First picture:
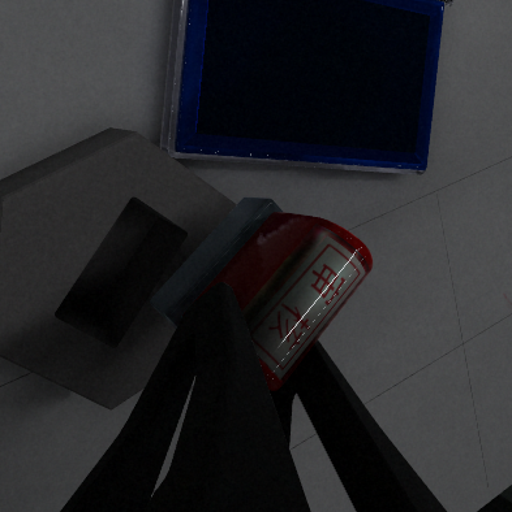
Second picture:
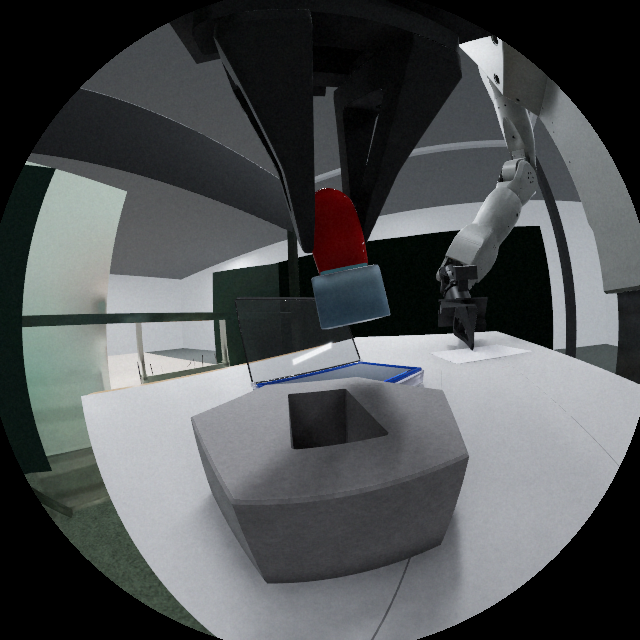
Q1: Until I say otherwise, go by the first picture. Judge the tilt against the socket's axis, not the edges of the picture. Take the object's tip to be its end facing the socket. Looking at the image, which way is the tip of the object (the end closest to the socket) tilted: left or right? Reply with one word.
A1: right

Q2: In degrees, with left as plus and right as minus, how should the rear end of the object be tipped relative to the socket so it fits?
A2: -4°

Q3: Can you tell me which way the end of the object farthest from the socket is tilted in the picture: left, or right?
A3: Left

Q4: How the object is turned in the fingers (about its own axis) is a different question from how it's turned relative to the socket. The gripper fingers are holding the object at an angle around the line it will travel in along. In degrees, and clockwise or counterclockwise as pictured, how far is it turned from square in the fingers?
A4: 13 degrees, clockwise

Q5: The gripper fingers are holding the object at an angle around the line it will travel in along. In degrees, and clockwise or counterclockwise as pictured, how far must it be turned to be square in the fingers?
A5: 13 degrees, counterclockwise

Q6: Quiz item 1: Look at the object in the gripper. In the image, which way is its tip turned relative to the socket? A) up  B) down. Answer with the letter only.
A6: B

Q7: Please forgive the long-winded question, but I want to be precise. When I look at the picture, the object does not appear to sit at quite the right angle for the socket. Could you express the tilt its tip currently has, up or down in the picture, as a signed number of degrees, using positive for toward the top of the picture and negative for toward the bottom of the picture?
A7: -8°

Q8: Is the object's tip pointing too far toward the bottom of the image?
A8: Yes

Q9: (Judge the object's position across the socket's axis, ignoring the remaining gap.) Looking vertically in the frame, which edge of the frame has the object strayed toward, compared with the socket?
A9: The top edge

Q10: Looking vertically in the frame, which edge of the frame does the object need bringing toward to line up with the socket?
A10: The bottom edge

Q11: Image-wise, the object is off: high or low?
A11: High

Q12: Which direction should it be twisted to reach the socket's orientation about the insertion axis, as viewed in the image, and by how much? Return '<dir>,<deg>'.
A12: counterclockwise,13

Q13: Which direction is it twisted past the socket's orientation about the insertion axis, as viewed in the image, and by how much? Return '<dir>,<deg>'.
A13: clockwise,13

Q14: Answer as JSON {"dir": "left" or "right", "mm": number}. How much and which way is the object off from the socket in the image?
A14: {"dir": "right", "mm": 23.6}

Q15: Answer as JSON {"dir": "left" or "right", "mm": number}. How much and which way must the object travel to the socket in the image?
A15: {"dir": "left", "mm": 23.6}
